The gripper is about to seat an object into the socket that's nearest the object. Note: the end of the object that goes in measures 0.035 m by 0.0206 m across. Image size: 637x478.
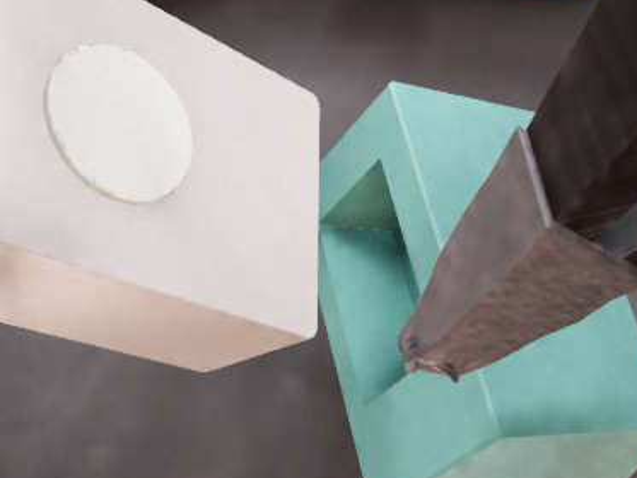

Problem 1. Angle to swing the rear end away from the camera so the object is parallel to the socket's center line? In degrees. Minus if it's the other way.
+9
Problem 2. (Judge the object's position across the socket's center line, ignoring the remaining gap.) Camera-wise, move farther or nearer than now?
Farther
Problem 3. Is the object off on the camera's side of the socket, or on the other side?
the camera's side
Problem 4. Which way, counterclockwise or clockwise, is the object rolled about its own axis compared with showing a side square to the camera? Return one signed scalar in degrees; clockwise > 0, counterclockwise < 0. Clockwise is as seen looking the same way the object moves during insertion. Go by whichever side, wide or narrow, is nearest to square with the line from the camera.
-31
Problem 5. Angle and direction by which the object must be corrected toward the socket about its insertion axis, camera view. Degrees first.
11° counterclockwise
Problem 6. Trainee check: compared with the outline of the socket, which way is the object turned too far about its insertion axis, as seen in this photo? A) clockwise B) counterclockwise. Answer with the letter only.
A
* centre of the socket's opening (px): (372, 282)
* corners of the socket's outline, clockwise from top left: (380, 157), (437, 352), (363, 407), (317, 224)
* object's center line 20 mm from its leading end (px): (141, 186)
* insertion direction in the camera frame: [0.78, 0.05, 0.63]
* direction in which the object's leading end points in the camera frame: [0.64, 0.26, 0.73]
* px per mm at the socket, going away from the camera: 3.5
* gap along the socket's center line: 29.1 mm
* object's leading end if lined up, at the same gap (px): (211, 272)
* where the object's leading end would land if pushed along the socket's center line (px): (433, 250)
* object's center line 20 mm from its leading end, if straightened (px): (122, 222)
